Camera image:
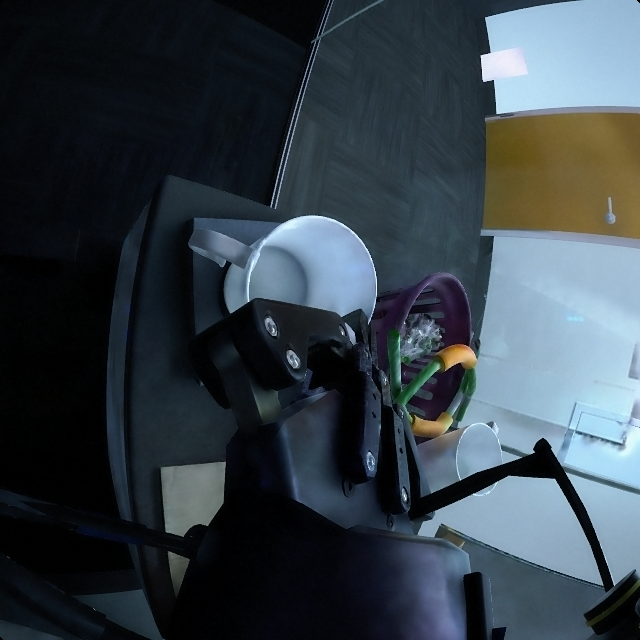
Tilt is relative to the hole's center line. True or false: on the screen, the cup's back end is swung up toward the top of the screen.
True

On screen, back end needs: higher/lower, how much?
Lower, 2°

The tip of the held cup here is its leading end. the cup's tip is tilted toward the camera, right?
no

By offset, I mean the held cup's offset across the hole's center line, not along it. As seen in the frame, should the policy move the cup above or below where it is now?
Below

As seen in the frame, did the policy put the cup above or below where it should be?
Above
